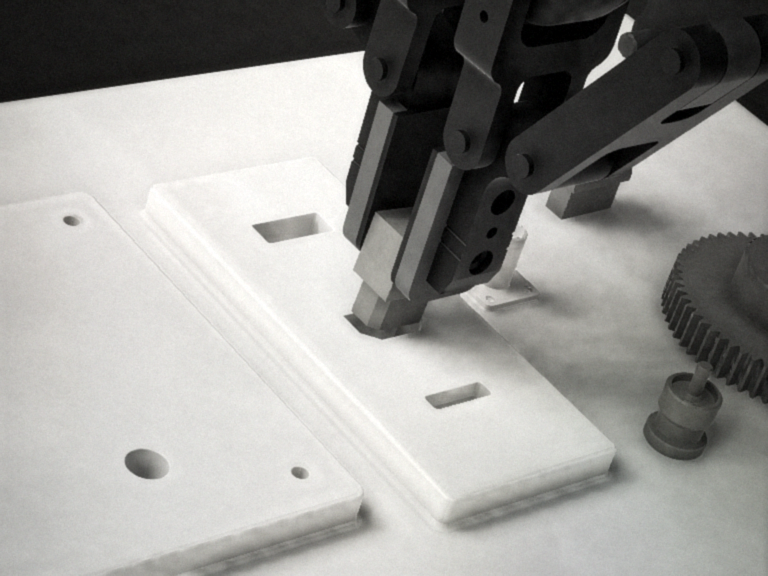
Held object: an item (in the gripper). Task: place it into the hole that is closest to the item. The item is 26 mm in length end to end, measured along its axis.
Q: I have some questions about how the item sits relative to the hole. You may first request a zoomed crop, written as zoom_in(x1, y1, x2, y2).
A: zoom_in(310, 230, 480, 400)
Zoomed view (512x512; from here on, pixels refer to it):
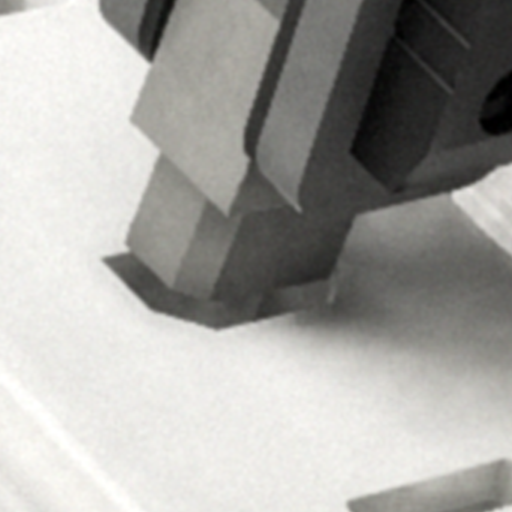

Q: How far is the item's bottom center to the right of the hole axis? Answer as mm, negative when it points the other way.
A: -0.3

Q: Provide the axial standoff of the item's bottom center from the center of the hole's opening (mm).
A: 1.2 mm

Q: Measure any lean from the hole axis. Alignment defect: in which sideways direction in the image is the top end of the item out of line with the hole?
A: Right

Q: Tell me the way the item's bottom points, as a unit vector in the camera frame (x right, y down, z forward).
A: [-0.33, 0.80, 0.50]

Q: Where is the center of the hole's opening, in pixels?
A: x=235, y=273

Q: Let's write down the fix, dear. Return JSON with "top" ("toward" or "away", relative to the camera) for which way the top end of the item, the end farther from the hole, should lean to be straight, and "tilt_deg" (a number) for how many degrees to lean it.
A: {"top": "toward", "tilt_deg": 3}

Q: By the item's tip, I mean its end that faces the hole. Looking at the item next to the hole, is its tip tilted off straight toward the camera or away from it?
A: Its tip is tilted off toward the camera.

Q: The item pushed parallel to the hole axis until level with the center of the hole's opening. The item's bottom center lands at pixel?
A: x=232, y=271

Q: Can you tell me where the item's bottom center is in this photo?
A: x=236, y=259

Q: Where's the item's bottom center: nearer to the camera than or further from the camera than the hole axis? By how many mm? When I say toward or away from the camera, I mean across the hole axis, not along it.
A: further, 0.1 mm

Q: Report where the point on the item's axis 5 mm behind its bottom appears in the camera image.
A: x=258, y=205
